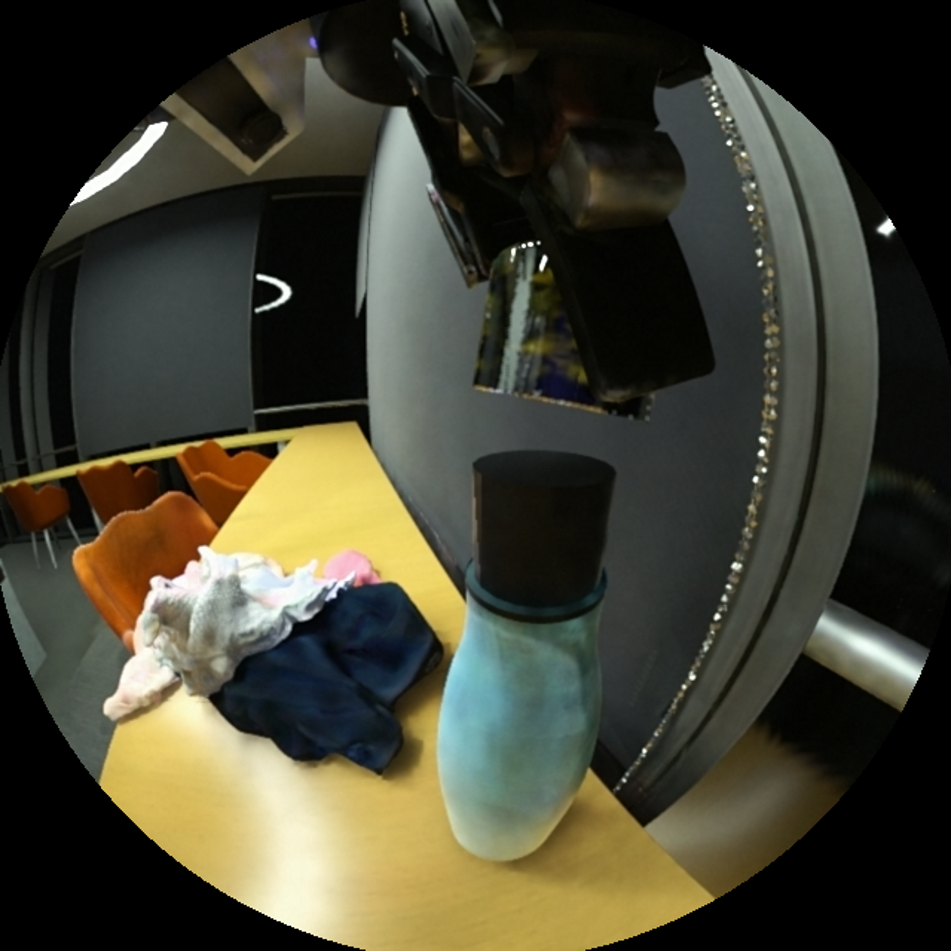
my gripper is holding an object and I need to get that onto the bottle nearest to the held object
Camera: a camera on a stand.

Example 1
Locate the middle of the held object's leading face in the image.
(561, 404)

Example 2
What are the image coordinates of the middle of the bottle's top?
(544, 463)

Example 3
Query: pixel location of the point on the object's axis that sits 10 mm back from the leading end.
(569, 359)

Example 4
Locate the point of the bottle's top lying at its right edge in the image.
(615, 467)

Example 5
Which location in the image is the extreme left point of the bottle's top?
(473, 460)

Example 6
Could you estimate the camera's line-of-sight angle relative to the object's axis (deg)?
89

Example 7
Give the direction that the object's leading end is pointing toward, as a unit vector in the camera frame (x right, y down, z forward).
[-0.15, 0.95, 0.27]

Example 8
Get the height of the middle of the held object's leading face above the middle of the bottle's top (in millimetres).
14.1

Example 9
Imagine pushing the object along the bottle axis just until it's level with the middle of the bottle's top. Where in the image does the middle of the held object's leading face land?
(558, 467)
